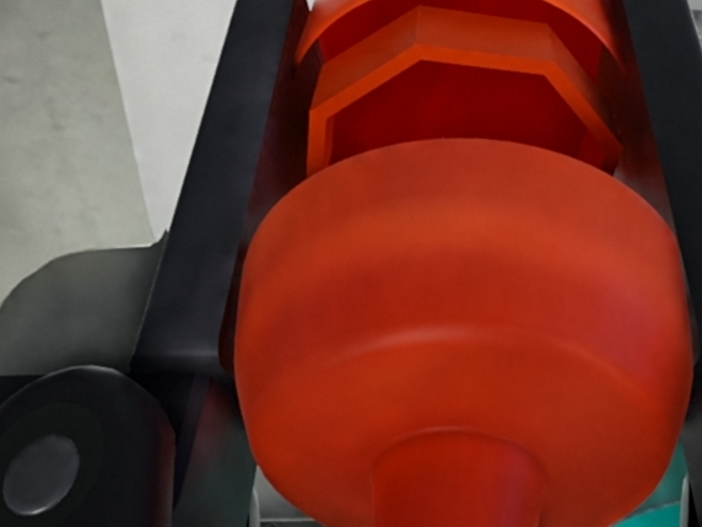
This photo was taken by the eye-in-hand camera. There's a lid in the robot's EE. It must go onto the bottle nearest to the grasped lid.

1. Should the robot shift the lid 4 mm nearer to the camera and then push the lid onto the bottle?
Yes. It's already straight, so go ahead.
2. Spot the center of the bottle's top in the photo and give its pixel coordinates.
x=460, y=178
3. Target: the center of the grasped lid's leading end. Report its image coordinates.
x=465, y=303
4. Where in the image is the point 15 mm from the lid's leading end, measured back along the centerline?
x=462, y=497
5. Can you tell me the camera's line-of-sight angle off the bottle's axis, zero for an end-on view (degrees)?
43°
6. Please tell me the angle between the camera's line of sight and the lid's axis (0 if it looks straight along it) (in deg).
51°
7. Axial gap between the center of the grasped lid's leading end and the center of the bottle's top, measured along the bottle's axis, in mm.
11 mm
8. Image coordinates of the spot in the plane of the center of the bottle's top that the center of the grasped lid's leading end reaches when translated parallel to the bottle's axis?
x=463, y=206
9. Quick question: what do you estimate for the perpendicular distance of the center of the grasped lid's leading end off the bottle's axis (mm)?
4 mm
